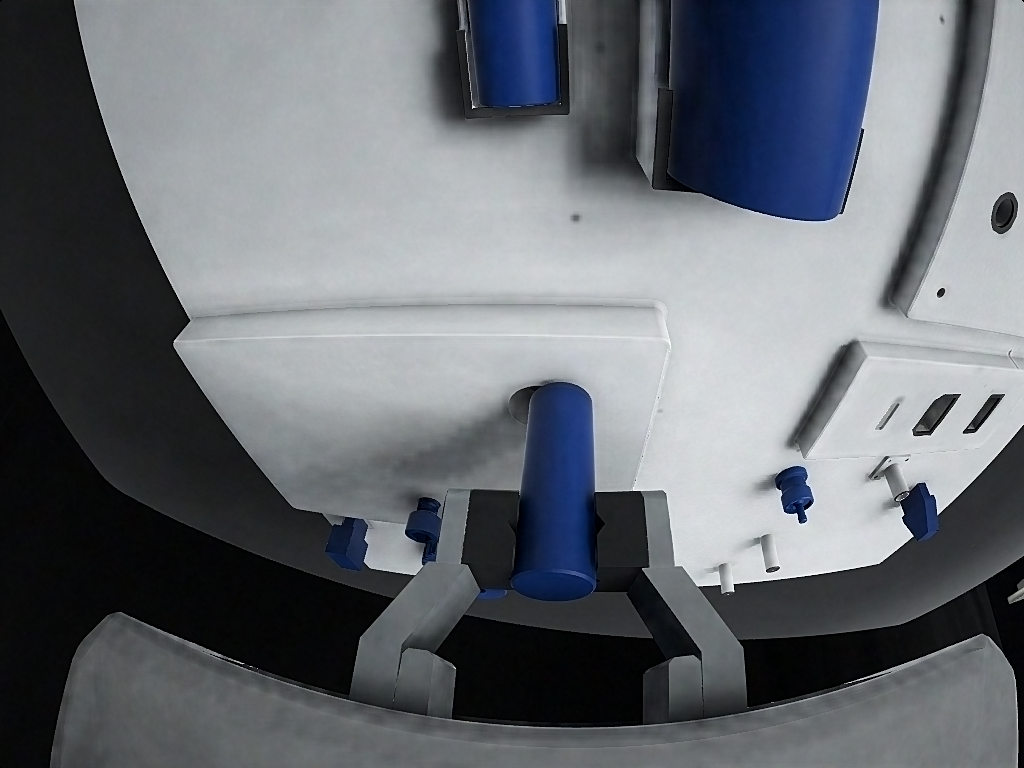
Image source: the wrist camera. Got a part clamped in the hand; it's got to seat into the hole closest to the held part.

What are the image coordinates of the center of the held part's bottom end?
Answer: (561, 404)
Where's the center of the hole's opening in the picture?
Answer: (539, 408)
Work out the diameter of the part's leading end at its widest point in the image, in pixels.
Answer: 62 px
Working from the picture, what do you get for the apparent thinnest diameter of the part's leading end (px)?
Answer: 45 px
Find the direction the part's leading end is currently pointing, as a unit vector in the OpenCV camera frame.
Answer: [0.10, -0.67, 0.74]
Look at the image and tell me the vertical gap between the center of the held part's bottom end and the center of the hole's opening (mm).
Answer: 1.8 mm
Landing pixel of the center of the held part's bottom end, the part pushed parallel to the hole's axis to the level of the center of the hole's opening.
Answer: (561, 399)
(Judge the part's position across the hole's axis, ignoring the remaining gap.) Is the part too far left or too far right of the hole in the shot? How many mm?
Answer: Right, 5.6 mm
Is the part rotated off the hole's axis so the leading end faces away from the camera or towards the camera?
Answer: Away
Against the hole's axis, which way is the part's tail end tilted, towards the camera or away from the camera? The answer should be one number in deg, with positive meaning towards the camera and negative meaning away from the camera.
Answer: +4
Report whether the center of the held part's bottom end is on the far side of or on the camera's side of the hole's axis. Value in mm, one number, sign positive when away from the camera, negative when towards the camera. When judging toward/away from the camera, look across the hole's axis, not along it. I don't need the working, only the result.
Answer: -4.0
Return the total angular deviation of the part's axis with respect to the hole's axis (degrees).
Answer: 4°
